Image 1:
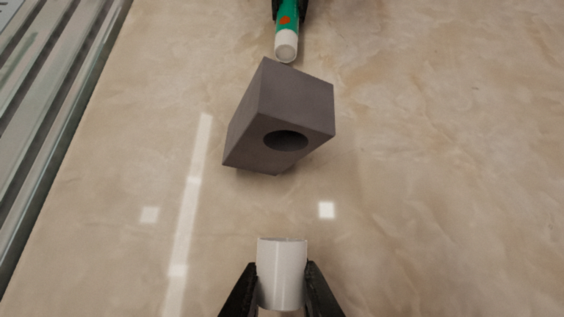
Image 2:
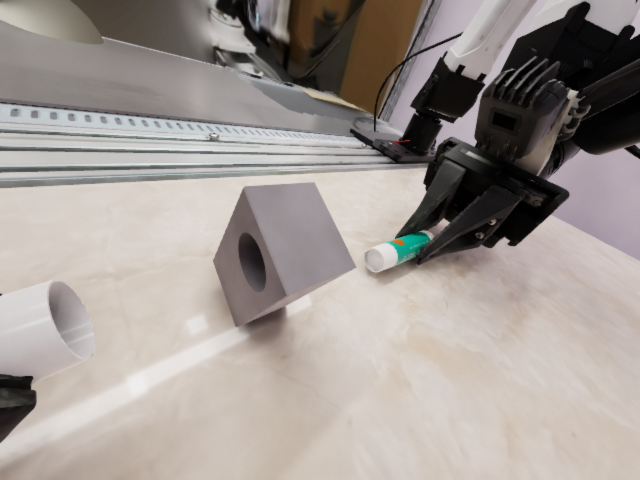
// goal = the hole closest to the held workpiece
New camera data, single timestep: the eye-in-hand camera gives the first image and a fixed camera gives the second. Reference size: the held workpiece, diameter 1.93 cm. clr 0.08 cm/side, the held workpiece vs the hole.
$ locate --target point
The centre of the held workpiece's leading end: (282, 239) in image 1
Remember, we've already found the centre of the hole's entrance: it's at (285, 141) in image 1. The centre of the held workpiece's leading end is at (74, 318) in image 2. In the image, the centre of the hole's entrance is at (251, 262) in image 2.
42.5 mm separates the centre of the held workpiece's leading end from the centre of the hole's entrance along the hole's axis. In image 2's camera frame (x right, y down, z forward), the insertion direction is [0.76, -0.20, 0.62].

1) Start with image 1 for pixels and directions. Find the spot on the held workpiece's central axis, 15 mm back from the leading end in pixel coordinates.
(280, 281)

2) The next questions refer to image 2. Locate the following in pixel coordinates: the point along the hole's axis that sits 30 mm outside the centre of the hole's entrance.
(140, 293)

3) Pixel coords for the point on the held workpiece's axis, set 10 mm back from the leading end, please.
(7, 343)

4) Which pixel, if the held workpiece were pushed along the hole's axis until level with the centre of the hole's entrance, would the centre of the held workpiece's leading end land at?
(251, 267)

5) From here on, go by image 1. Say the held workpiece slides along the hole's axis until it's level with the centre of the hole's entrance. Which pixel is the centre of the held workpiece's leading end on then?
(287, 143)

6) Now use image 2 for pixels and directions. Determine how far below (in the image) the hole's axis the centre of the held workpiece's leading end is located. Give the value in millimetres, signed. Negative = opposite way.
1.5

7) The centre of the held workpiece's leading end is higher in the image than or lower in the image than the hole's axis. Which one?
lower

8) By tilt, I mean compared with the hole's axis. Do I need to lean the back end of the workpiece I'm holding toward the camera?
Yes.

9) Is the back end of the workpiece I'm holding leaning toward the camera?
No.

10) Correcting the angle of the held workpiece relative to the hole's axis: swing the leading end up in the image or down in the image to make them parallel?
down

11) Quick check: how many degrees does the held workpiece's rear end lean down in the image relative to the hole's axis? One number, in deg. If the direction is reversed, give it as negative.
6

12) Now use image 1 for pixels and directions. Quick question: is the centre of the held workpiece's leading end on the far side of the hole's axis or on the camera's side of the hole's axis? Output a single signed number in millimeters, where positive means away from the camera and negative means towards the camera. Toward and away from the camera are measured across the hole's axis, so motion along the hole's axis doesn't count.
1.5

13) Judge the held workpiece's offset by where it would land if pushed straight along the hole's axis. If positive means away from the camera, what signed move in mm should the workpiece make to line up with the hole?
-1.5 mm
